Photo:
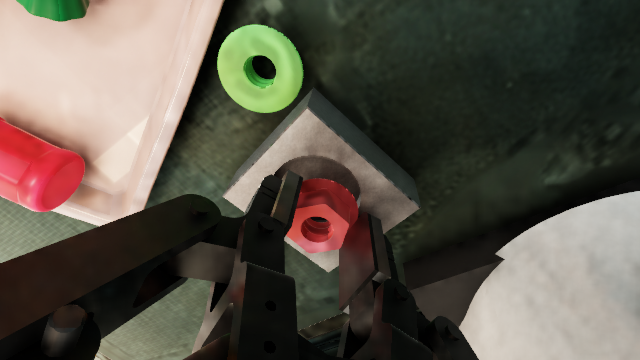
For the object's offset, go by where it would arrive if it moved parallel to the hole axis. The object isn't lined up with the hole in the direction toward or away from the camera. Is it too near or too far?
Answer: Too far
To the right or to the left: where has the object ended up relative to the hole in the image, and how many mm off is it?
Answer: To the right, 3.3 mm
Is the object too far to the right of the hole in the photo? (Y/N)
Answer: Y
